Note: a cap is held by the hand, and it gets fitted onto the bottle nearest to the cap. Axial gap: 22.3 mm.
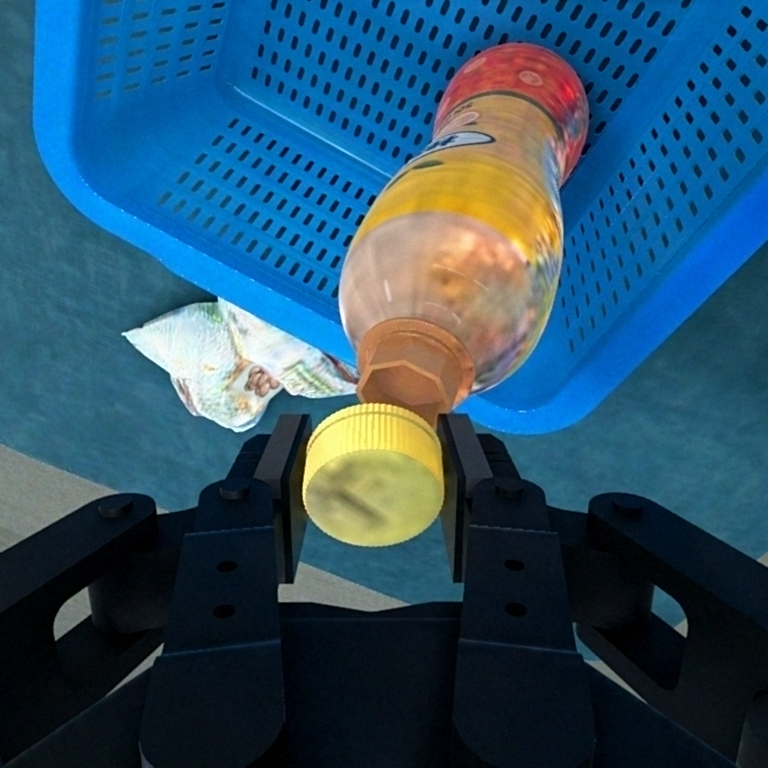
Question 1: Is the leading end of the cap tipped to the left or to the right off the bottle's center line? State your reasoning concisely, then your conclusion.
Leading end at [374, 456]
10 mm back along its center line: [374, 488]
If it were straight, that would be at [361, 489]
The difference has a component of 11.2 px to the right
At about 4.69 px/mm, that's 11.2 / 4.69 = 2.4 mm
Its back end leans asin(2.4 / 10) = 14° that way, so its leading end points to the left
So: Left
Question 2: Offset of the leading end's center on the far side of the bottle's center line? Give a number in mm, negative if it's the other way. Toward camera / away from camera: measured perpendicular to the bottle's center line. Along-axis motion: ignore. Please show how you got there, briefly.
Leading end at [374, 456], bottle at [402, 399]
Gap along the axis ≈ 22.3 mm
Pushed straight on, it lands at [398, 393]
Its miss has a component of 4.0 px nearer to the camera
Scale that way ≈ 2.91 px/mm
Offset = 4.0 / 2.91 = 1.4 mm
So: -1.4
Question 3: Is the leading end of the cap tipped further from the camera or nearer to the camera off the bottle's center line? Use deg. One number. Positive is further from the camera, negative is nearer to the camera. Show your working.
Leading end at [374, 456]
10 mm back along its center line: [374, 488]
If it were straight, that would be at [361, 489]
The difference has a component of 4.6 px nearer to the camera
At about 2.95 px/mm, that's 4.6 / 2.95 = 1.6 mm
Its back end leans asin(1.6 / 10) = 9° that way, so its leading end points further from the camera
So: 9
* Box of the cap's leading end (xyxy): [306, 403, 441, 504]
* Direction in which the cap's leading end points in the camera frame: [-0.01, -0.58, 0.82]
